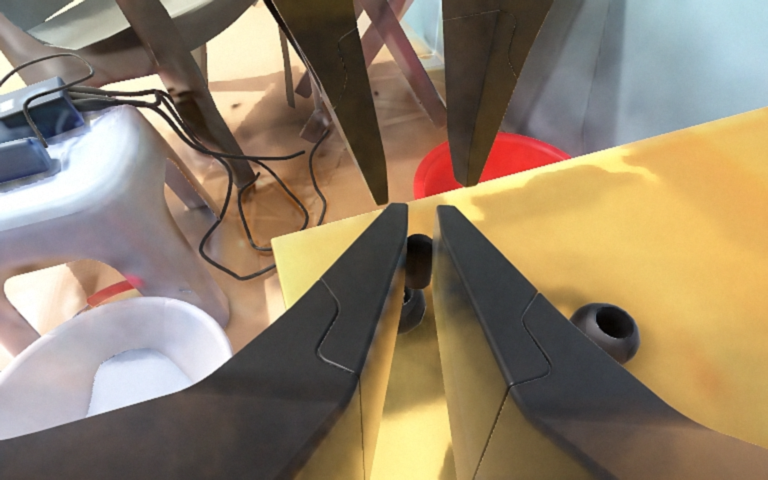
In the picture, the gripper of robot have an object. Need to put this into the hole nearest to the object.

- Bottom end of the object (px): x=416, y=279
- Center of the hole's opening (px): x=396, y=291
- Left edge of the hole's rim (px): x=379, y=290
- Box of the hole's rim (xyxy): [379, 277, 411, 305]
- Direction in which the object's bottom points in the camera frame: [-0.01, 0.76, 0.65]
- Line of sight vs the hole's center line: 31.5°
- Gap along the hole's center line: 9.5 mm
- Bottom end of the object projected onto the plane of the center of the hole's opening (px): x=414, y=298
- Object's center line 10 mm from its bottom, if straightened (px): x=418, y=256
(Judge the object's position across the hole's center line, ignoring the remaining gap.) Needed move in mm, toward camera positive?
-2.0 mm
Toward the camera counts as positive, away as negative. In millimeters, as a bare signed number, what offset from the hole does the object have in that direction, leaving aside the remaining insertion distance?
2.0
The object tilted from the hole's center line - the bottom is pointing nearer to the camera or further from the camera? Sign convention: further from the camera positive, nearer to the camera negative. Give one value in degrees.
-10.6
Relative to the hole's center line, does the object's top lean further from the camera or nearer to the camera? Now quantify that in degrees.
10.6° further
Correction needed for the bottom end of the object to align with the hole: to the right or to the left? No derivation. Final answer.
Left
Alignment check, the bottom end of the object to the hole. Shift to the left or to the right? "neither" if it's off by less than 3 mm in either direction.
Left
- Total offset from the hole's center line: 5.6 mm
